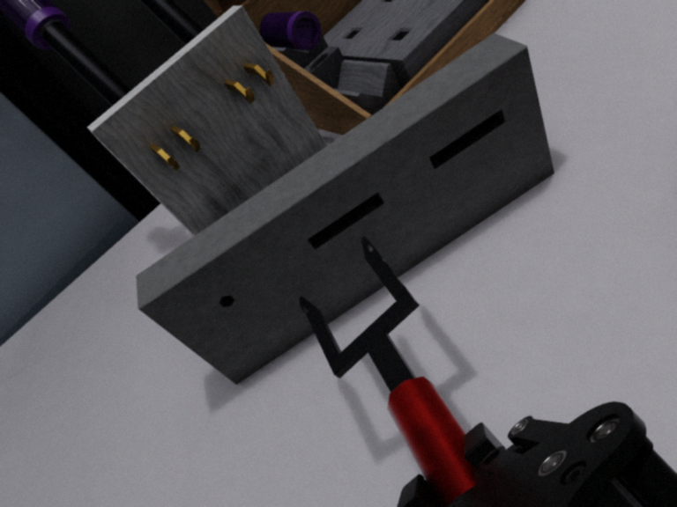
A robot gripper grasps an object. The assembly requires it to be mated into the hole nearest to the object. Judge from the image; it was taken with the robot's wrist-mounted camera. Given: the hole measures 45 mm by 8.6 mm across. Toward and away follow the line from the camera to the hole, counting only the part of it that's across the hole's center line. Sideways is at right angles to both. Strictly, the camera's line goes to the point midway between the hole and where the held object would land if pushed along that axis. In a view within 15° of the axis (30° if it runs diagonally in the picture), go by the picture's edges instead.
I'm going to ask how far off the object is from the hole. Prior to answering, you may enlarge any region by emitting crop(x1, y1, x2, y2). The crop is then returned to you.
crop(120, 87, 540, 507)
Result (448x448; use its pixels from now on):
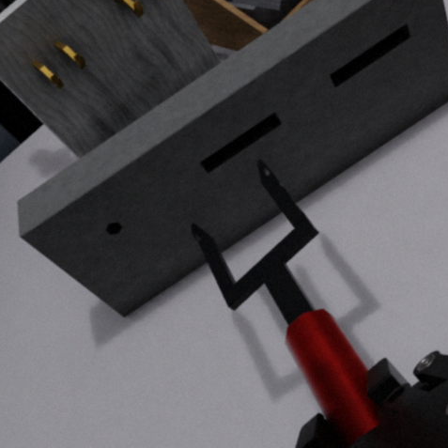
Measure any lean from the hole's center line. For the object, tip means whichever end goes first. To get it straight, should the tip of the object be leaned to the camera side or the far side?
Lean it 4° to the camera side.
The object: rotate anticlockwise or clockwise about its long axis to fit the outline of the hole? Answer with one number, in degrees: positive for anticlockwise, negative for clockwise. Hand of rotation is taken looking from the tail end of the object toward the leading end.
-12
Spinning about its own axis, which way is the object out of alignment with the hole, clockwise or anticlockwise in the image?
It's out anticlockwise.
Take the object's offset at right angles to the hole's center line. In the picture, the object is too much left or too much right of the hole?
Too much left
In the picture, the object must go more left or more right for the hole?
More right
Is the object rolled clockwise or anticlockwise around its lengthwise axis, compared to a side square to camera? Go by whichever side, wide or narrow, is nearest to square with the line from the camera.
anticlockwise
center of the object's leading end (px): (227, 194)
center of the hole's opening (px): (241, 143)
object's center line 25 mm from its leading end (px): (246, 226)
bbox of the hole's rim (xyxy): [199, 111, 282, 173]
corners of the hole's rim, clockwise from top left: (199, 162), (275, 111), (282, 123), (207, 173)
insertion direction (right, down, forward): [-0.34, -0.56, 0.76]
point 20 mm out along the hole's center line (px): (256, 164)
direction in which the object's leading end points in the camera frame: [-0.33, -0.50, 0.80]
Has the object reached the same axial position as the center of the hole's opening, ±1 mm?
no
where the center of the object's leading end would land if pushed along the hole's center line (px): (206, 159)
